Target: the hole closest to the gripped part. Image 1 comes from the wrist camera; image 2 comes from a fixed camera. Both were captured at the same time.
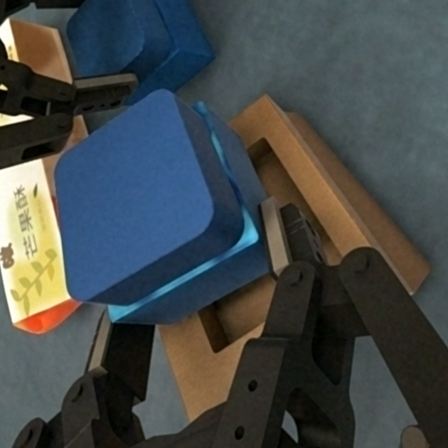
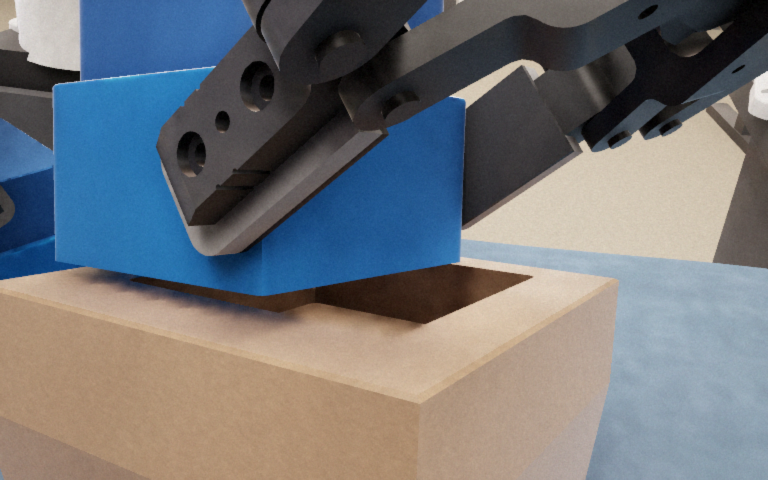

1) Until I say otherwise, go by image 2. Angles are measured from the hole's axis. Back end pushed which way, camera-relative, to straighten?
Toward the camera.
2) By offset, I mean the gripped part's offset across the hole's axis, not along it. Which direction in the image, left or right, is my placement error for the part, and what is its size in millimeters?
Left, 17.4 mm
